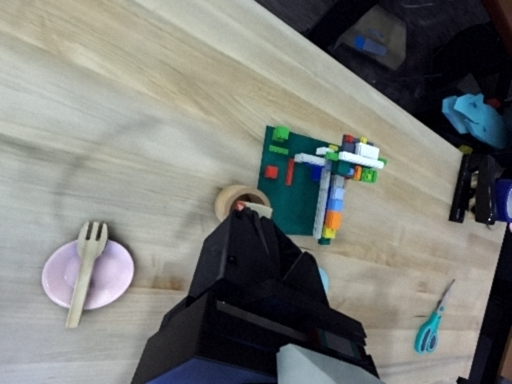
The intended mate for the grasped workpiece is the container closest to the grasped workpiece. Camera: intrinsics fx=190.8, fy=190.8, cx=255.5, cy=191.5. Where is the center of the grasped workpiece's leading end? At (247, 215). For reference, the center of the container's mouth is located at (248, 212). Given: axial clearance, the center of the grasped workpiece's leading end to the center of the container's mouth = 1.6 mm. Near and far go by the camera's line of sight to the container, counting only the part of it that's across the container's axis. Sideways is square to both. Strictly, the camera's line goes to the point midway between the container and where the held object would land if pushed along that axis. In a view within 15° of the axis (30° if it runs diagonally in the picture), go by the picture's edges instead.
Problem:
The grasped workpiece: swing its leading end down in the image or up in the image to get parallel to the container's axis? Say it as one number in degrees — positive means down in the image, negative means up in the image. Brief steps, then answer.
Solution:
Leading end at (247, 215)
10 mm back along its center line: (250, 216)
If it were straight, that would be at (250, 216)
The difference has a component of 0.0 px up in the image
At about 0.93 px/mm, that's 0.0 / 0.93 = 0.0 mm
Its back end leans asin(0.0 / 10) = 0° that way
So: 0
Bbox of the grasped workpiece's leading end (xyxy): [232, 200, 261, 229]
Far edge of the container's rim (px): (263, 221)
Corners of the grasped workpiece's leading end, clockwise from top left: (237, 200), (261, 204), (256, 229), (232, 226)
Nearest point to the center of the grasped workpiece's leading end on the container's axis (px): (248, 213)
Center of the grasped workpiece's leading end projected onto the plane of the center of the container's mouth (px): (246, 214)
